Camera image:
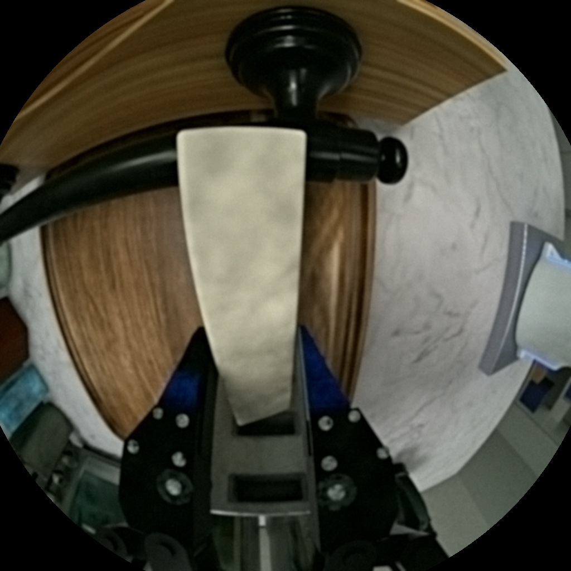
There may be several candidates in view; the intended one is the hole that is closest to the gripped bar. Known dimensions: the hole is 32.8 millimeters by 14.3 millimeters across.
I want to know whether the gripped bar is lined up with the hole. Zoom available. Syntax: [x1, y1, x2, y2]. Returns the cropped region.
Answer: [120, 240, 440, 560]
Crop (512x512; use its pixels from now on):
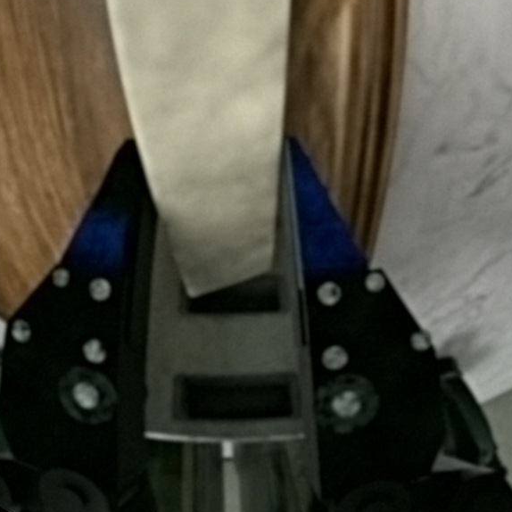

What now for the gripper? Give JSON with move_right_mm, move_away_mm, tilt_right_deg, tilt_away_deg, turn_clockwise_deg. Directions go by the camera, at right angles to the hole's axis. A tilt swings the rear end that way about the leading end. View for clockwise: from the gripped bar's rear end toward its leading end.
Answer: {"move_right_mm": 1.0, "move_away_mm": -6.4, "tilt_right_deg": 0, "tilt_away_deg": 4, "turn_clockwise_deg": 21}

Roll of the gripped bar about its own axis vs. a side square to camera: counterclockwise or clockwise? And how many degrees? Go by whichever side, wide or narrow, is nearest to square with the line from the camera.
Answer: 14° counterclockwise

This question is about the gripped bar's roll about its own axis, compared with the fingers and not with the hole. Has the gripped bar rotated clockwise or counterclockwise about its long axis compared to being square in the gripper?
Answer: Counterclockwise

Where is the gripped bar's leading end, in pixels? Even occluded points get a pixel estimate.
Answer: (226, 271)

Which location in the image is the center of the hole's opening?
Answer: (233, 295)

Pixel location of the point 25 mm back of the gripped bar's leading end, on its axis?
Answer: (221, 235)

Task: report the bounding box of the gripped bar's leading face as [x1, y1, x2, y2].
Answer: [180, 245, 273, 298]

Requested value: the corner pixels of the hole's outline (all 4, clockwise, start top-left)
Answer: (187, 278), (278, 276), (282, 311), (185, 312)

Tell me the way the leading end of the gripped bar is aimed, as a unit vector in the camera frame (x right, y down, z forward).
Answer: [-0.02, 0.85, 0.52]

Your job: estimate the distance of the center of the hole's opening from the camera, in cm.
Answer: 13.1 cm

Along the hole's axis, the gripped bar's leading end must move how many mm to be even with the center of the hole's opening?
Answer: 7 mm

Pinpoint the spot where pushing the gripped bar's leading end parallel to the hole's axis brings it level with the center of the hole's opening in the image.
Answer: (228, 281)

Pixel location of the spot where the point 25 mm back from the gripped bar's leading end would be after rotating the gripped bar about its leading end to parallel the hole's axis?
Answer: (220, 230)
